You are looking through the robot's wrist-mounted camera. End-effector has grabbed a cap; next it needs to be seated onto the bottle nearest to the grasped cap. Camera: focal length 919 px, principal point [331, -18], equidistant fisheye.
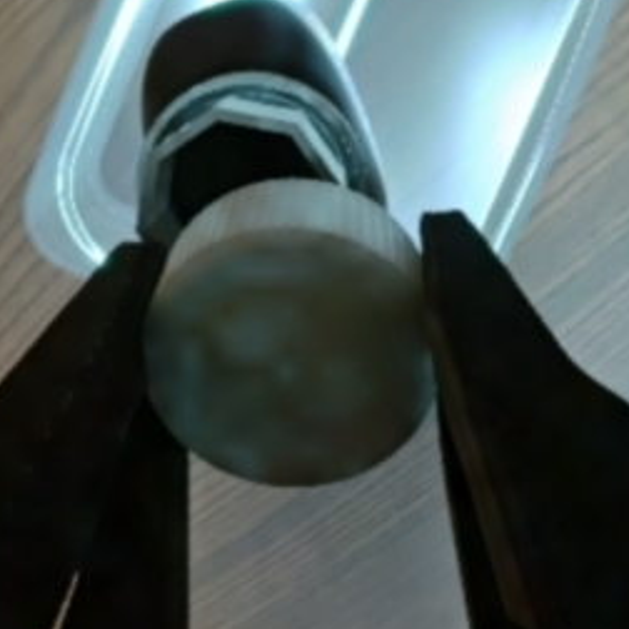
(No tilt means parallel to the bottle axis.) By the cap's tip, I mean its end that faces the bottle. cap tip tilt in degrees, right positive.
-2

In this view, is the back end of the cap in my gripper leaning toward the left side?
No

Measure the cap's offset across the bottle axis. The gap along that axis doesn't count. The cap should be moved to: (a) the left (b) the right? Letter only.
a

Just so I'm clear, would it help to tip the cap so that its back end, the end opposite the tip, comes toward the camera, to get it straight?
Yes

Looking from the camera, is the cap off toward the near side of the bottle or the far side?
Far side
